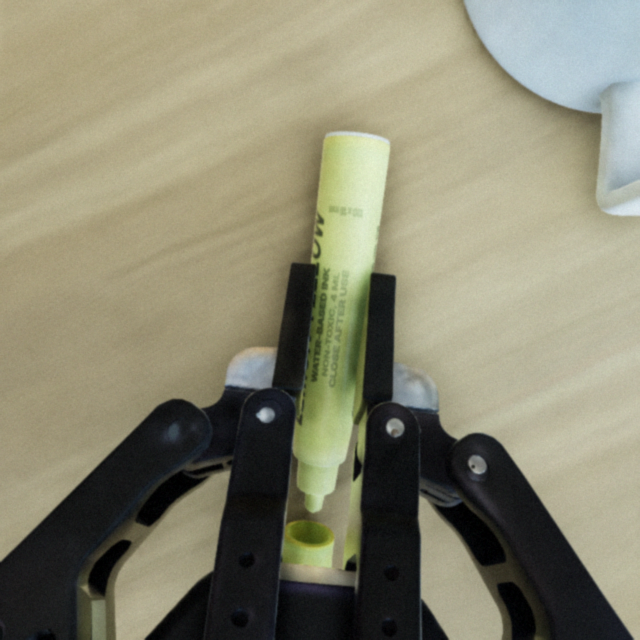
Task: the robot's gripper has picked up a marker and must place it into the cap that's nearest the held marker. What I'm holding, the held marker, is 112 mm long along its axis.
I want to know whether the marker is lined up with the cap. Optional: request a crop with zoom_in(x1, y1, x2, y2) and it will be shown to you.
zoom_in(220, 420, 390, 590)
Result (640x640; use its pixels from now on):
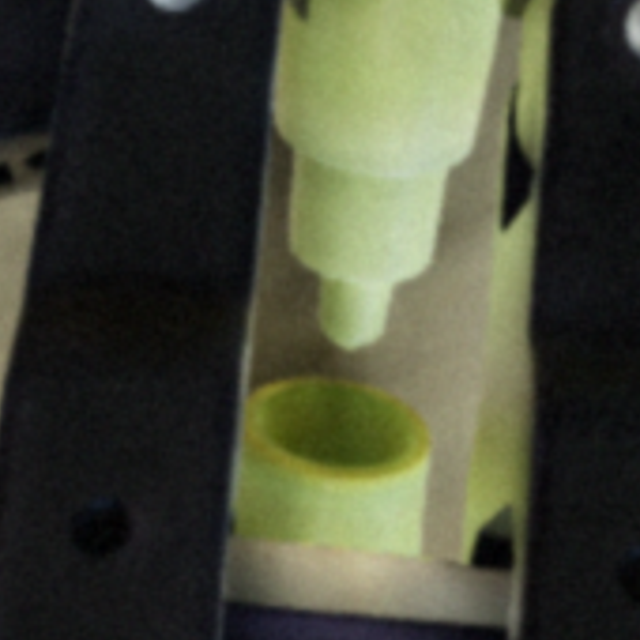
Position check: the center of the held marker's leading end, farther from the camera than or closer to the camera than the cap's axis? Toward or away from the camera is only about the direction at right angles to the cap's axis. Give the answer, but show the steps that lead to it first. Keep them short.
Leading end at (348, 349), cap at (335, 424)
Gap along the axis ≈ 5.4 mm
Pushed straight in, it lands at (339, 411)
Its miss has a component of 13.1 px farther from the camera
Scale that way ≈ 6.12 px/mm
Offset = 13.1 / 6.12 = 2.1 mm
Answer: farther
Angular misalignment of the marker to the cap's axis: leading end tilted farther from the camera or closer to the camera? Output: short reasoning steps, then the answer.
If it were straight, the marker would be seen about 64° from end-on
It's seen about 60° from end-on
Its rear end leans 64 - 60 = 4° closer to the camera, so its leading end points farther from the camera
Answer: farther
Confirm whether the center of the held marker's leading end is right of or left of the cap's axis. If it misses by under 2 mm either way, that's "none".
none
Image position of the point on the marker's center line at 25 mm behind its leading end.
(382, 63)
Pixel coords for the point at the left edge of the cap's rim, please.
(258, 412)
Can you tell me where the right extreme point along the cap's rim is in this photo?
(414, 437)
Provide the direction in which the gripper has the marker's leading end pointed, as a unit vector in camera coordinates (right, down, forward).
[-0.11, 0.98, 0.16]
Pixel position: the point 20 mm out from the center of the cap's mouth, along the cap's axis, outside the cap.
(369, 188)
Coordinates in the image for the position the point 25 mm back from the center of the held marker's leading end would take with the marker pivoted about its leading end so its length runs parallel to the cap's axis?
(389, 56)
